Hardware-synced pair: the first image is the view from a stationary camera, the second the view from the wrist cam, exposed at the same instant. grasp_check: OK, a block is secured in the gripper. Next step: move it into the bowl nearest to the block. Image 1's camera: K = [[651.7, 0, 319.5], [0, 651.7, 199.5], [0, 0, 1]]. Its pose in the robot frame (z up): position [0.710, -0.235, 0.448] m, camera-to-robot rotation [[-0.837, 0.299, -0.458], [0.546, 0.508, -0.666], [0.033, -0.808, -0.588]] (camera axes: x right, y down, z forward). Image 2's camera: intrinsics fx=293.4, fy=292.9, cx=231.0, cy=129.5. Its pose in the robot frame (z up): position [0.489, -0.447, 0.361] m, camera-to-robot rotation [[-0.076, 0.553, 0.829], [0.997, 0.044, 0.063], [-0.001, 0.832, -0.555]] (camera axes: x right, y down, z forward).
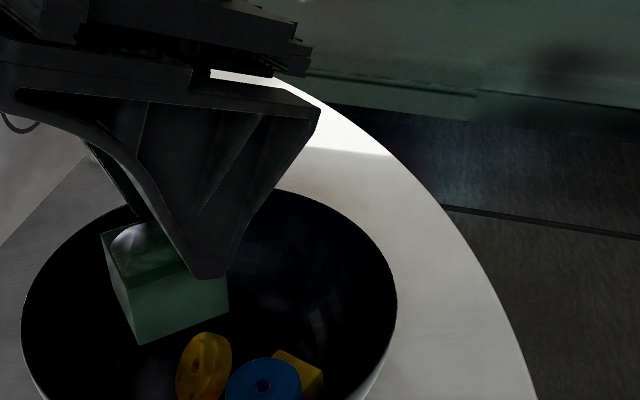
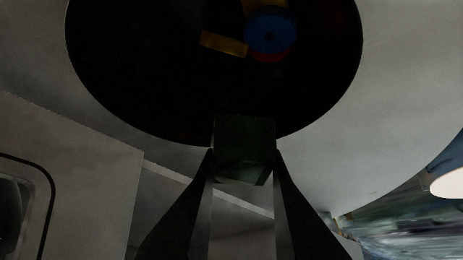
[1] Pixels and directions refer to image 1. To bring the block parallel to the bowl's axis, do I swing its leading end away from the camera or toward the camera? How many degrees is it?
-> 0°
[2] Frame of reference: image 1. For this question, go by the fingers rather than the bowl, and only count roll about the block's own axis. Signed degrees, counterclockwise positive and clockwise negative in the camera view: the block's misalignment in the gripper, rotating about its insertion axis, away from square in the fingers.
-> -10°
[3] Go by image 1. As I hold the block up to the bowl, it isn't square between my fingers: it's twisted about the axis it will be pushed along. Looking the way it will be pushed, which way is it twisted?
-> Clockwise
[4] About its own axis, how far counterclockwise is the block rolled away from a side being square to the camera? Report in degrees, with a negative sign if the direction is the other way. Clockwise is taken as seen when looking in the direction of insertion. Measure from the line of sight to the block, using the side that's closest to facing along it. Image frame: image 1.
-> +13
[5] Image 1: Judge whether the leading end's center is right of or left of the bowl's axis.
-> left
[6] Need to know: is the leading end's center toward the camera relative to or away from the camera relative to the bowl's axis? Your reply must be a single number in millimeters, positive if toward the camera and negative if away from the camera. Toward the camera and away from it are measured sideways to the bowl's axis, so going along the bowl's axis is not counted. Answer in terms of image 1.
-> +25.9
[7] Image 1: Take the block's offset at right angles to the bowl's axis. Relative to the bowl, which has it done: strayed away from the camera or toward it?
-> toward
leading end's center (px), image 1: [170, 299]
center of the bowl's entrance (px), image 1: [215, 287]
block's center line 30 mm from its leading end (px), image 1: [161, 244]
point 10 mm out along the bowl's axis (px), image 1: [213, 271]
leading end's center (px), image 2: [240, 131]
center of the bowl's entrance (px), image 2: [216, 78]
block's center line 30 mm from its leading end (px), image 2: [240, 172]
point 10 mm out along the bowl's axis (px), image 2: [215, 90]
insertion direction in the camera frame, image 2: [0.00, -0.83, 0.56]
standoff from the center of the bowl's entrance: 20.6 mm
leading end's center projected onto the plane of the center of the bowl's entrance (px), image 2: [240, 107]
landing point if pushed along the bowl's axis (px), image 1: [175, 334]
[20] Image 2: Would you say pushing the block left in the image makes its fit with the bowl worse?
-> No
